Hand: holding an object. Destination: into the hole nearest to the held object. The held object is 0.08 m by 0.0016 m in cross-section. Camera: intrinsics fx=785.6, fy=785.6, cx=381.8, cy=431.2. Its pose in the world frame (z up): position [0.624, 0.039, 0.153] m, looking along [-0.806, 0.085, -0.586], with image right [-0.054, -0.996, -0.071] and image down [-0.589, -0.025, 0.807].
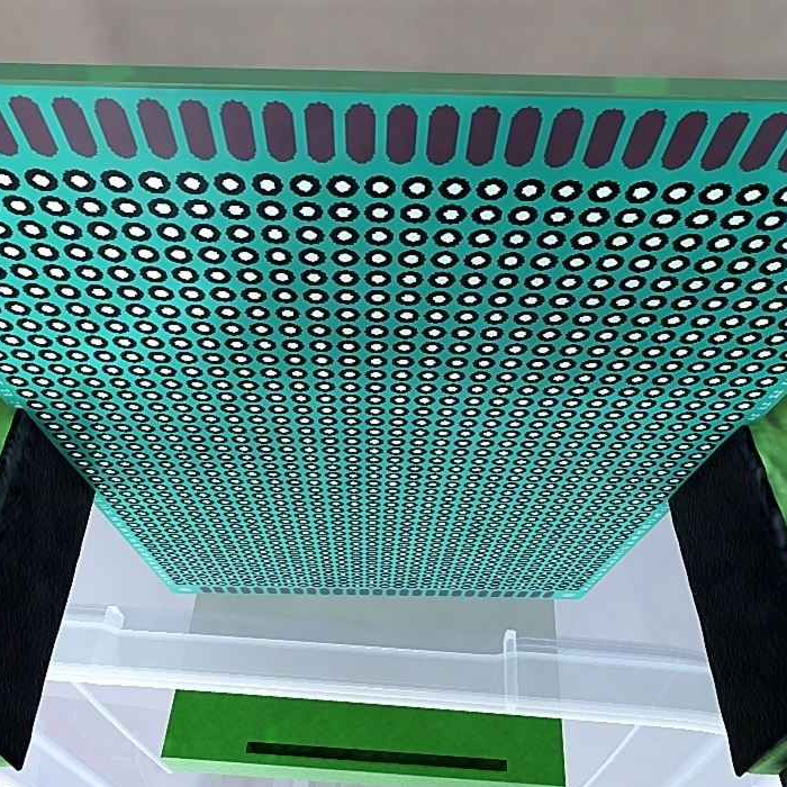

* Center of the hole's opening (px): [375, 756]
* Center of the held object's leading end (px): [377, 592]
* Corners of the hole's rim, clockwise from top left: [247, 741], [506, 759], [507, 771], [245, 752]
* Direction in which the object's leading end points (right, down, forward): [-0.02, 0.44, 0.90]
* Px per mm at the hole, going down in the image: 3.4
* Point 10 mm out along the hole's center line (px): [375, 748]

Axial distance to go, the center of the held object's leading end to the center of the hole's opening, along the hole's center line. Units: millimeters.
Hard to tell from nearly end-on: roughly 110 to 138 mm. A side view would settle it.
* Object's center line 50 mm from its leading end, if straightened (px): [377, 447]
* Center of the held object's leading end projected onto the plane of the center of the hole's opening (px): [377, 746]

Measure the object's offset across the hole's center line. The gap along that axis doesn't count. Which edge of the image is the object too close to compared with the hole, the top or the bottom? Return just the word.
top

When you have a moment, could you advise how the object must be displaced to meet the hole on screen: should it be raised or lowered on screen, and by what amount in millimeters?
Lowered, 2.9 mm

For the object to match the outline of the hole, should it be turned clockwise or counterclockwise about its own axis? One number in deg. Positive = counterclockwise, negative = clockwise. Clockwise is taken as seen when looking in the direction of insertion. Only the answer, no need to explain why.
-3

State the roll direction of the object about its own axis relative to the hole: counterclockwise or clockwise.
Counterclockwise

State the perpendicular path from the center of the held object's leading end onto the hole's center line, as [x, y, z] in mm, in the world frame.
[0.0, 0.4, 2.9]

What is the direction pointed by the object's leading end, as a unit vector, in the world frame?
[-0.98, 0.08, -0.17]

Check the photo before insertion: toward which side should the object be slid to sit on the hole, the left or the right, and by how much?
The left, 0.6 mm

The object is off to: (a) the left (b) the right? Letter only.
b

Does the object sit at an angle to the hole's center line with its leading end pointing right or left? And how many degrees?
Left, 1 degree

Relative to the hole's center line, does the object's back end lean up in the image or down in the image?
Down
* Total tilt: 10 degrees
